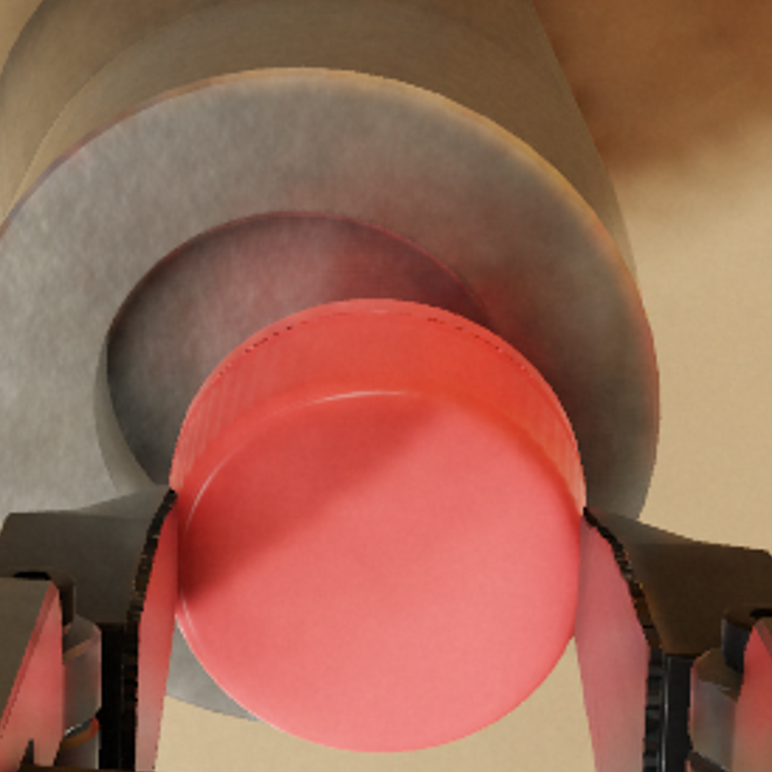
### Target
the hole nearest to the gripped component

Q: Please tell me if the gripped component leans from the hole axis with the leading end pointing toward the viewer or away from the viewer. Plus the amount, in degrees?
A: 3 deg toward

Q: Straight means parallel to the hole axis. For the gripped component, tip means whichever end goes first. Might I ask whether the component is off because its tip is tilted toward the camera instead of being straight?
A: Yes

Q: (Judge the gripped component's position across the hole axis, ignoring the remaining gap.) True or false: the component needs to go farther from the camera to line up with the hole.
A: False

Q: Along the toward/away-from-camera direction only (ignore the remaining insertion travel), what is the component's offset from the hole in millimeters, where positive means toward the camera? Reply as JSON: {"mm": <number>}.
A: {"mm": -5}

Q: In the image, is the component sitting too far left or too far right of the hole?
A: Right

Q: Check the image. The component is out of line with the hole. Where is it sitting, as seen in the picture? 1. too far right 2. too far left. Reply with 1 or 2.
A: 1

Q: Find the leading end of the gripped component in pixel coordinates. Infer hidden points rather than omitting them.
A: [376, 485]

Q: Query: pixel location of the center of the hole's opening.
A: [302, 410]

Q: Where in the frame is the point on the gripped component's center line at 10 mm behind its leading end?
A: [375, 535]

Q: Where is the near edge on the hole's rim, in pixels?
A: [317, 211]

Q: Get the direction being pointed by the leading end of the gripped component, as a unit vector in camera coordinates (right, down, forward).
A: [0.08, -0.28, 0.96]

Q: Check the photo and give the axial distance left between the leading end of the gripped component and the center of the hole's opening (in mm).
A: 6

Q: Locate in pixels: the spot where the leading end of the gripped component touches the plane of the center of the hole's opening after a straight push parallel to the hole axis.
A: [377, 461]

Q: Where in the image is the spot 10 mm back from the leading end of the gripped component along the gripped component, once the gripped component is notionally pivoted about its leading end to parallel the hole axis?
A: [374, 531]

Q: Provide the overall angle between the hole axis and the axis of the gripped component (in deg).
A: 3
